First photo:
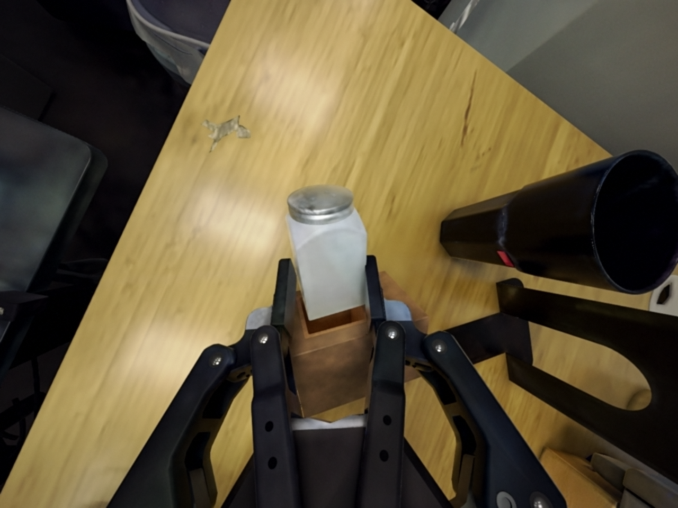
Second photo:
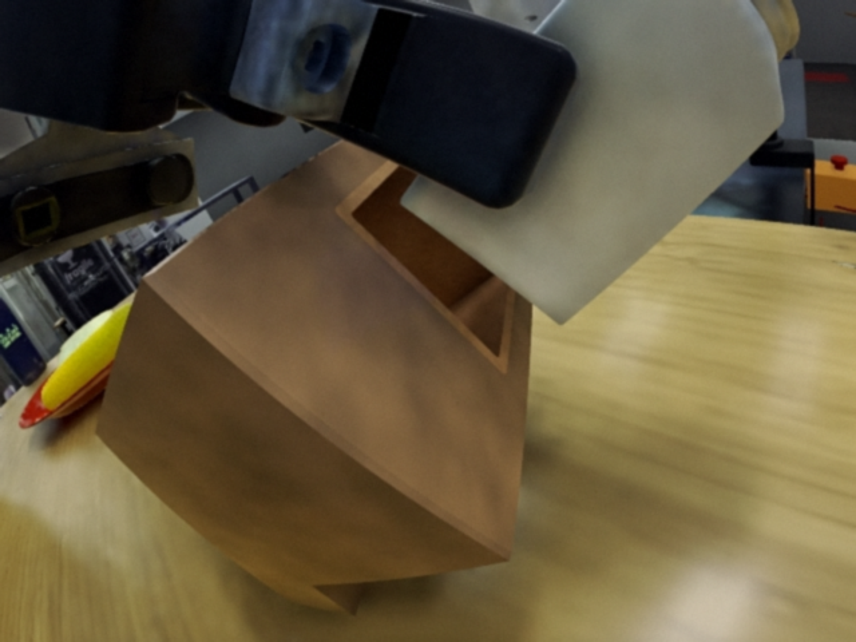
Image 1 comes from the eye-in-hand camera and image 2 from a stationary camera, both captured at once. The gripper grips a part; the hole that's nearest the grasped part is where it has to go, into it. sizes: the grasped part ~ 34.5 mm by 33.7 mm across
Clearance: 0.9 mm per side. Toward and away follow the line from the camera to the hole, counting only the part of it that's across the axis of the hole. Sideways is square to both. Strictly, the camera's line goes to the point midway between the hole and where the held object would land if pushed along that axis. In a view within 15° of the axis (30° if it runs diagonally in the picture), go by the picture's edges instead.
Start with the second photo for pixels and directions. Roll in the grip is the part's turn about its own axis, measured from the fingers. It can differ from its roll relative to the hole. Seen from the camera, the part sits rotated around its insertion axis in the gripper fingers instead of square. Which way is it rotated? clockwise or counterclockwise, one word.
counterclockwise
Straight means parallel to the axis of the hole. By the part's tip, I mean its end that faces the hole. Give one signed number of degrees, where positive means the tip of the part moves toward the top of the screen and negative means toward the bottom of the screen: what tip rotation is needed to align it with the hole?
9
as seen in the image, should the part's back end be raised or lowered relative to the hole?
it should be lowered.
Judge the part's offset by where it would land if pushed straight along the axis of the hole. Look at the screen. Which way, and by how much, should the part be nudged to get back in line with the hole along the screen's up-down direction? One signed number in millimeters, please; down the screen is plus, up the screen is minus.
-3 mm
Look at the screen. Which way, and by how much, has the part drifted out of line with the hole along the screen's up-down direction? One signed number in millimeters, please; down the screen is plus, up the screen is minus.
+3 mm
